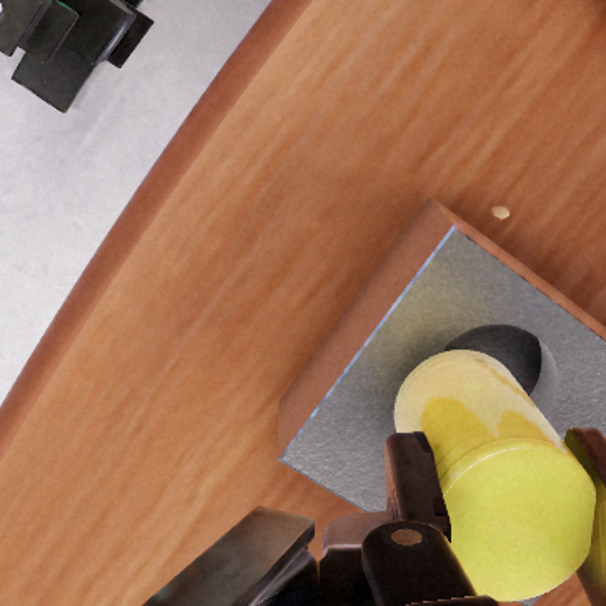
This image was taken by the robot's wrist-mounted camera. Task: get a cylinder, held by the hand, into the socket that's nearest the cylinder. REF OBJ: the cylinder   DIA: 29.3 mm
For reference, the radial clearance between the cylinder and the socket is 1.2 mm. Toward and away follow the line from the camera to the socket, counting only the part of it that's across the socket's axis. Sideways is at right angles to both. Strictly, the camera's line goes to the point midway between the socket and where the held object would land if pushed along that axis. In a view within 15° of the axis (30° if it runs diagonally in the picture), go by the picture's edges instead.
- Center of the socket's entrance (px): (493,389)
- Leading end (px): (458,411)
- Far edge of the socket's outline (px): (518,443)
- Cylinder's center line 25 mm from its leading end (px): (478,451)
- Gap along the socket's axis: 7.6 mm
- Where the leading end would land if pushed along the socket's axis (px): (452,398)
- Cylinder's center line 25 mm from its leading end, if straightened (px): (478,461)
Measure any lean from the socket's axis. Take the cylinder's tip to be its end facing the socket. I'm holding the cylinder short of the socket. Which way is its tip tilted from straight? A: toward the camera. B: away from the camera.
B
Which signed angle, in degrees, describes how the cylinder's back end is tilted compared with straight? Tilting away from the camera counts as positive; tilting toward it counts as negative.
-4°
